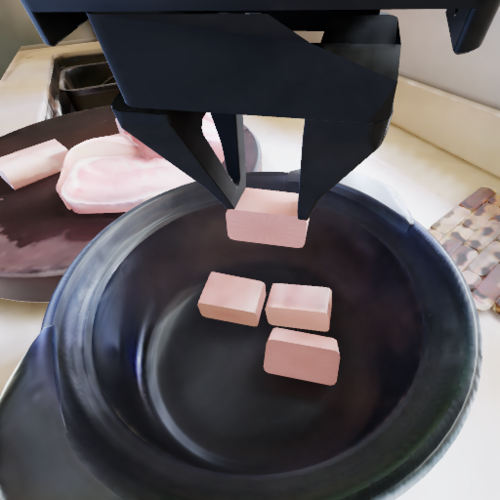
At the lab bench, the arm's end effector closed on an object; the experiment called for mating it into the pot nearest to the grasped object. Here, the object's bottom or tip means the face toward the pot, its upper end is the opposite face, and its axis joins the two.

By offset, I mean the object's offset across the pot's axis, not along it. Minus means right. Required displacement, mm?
10 mm
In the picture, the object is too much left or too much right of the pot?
Too much right
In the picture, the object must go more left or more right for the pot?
More left
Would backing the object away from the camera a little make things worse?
Yes
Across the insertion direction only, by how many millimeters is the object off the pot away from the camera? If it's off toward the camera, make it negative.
+26 mm
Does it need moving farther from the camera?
No.
